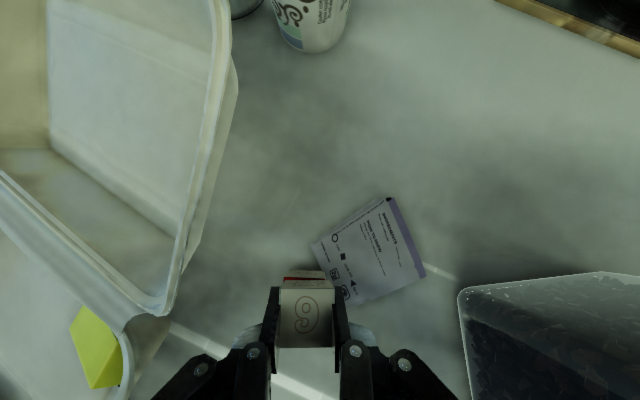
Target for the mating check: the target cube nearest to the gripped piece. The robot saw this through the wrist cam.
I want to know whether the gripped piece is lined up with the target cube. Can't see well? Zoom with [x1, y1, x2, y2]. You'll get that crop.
[260, 250, 360, 350]
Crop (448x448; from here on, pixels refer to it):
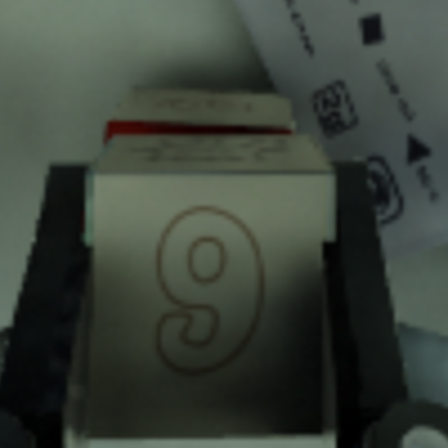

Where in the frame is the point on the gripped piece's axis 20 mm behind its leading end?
x=210, y=279

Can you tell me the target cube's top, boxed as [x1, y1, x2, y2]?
[93, 119, 295, 332]

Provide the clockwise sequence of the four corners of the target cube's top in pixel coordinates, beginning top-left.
x=104, y=119, x=295, y=126, x=288, y=332, x=93, y=324

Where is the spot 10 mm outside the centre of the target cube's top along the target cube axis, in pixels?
x=191, y=245

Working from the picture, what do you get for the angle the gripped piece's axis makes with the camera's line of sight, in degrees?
13

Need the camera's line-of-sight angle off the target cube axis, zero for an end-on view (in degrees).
16

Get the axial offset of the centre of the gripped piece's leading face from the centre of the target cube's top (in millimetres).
6.8

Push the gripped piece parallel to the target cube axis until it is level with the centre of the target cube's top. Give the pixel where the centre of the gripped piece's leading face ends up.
x=214, y=226

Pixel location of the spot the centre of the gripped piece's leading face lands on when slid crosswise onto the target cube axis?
x=192, y=238

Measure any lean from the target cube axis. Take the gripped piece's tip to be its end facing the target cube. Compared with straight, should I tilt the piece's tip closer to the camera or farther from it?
Closer to the camera.

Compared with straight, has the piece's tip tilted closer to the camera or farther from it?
Farther from the camera.

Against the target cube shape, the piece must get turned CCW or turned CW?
CW

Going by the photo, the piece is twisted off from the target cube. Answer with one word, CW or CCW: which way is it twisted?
CCW
